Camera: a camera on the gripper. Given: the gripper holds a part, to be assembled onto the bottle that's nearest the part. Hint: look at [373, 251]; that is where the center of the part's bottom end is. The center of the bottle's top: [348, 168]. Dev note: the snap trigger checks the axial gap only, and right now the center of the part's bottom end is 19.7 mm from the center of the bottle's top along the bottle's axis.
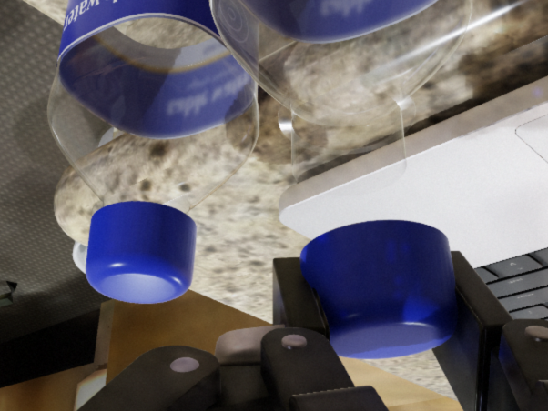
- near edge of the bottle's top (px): [346, 137]
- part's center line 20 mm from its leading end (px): [384, 342]
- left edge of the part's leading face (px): [300, 258]
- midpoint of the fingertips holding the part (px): [365, 294]
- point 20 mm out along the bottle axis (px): [353, 249]
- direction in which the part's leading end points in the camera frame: [-0.03, -0.88, 0.47]
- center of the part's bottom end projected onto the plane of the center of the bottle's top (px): [367, 171]
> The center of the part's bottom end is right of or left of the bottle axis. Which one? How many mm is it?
right, 4.2 mm
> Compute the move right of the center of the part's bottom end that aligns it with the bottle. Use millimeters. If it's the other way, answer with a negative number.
-4.2
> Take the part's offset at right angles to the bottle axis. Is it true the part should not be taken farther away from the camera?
Yes
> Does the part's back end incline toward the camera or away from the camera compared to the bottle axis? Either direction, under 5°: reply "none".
none
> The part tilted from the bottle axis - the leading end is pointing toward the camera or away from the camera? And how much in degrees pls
toward, 1°
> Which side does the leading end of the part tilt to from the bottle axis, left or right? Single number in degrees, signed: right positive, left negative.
-3
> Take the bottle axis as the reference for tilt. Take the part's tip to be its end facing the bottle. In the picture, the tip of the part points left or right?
left
